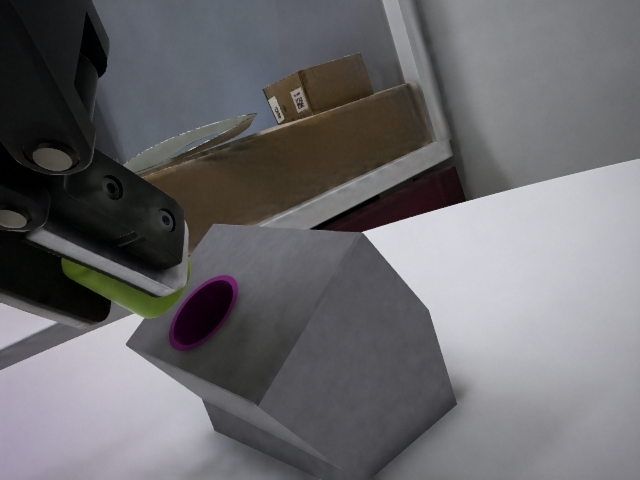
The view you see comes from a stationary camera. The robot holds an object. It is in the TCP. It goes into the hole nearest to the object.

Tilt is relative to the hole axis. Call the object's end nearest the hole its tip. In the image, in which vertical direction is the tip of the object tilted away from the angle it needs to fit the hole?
Up
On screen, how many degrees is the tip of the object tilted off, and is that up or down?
7°, up
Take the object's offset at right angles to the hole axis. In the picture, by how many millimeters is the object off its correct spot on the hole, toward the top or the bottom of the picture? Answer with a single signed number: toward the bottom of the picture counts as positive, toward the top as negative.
+1.0 mm
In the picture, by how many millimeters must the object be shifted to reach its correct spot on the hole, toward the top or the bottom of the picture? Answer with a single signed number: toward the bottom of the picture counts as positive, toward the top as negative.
-1.0 mm
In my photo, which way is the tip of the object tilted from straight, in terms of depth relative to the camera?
Away from the camera
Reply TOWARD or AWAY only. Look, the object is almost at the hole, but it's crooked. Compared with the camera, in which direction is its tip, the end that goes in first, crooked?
AWAY
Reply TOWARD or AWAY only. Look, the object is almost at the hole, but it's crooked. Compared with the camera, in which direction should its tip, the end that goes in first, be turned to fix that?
TOWARD
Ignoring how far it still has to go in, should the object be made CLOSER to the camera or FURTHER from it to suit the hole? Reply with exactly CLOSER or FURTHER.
FURTHER
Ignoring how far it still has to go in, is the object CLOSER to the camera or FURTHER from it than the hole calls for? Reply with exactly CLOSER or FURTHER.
CLOSER
